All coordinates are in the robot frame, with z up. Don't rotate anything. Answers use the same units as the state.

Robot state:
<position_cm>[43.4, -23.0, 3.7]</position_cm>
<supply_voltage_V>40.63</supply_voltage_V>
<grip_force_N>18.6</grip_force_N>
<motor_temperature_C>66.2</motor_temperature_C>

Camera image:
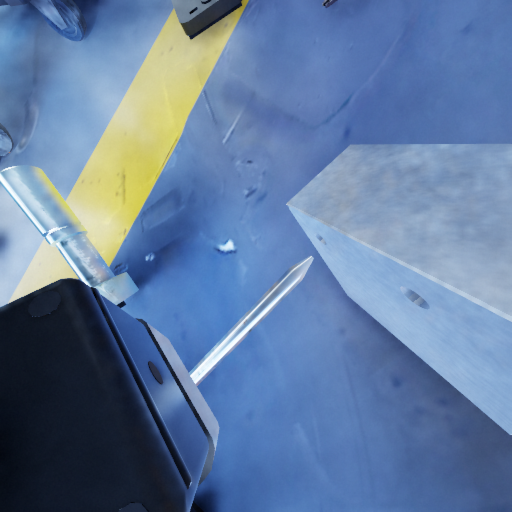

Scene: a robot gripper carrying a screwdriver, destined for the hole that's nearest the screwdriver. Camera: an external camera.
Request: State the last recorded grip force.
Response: 18.6 N
